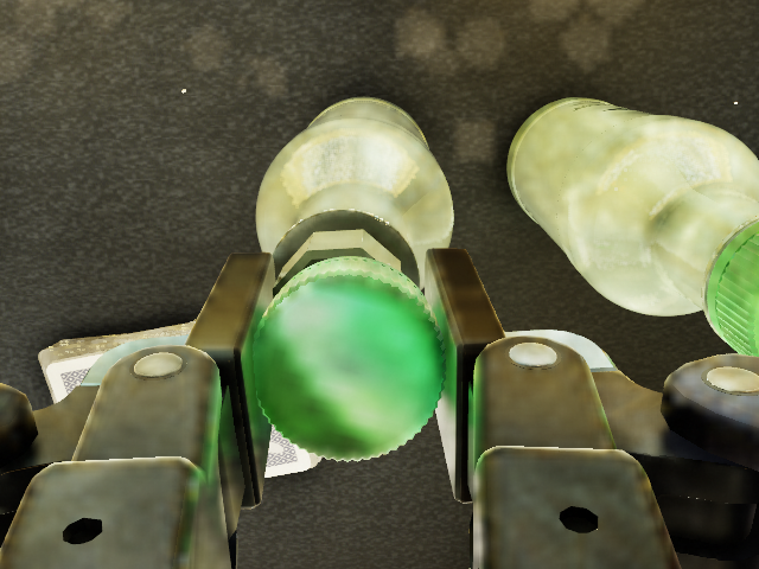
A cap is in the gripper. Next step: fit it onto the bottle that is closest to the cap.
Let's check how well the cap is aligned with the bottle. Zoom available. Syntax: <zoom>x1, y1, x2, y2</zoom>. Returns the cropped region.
<zoom>200, 240, 470, 510</zoom>
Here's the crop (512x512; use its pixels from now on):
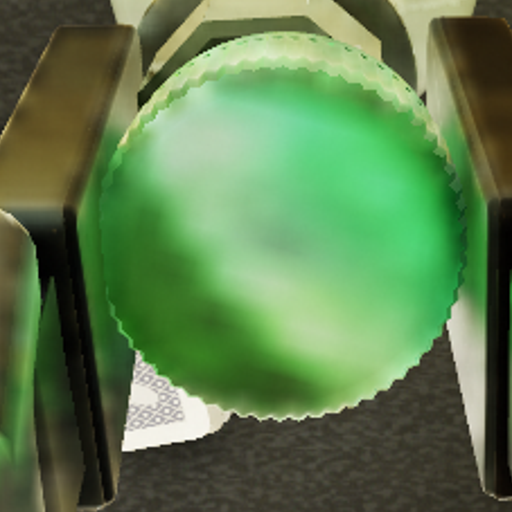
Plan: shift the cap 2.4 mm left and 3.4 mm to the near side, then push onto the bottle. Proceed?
Not yet. Tilt the cap's rear end 9° to the far side, pivoting on its leading end. Then make that move, and guide it straight on.
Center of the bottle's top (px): (263, 136)
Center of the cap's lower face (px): (285, 195)
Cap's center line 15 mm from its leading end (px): (281, 244)
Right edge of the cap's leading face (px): (448, 217)
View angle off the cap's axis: 13°
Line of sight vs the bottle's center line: 20°
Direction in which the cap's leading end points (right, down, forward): [-0.02, -0.15, 0.99]
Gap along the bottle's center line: 3.5 mm
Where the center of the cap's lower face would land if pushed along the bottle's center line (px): (287, 179)
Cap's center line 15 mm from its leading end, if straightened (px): (276, 275)
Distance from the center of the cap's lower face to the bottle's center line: 4.2 mm
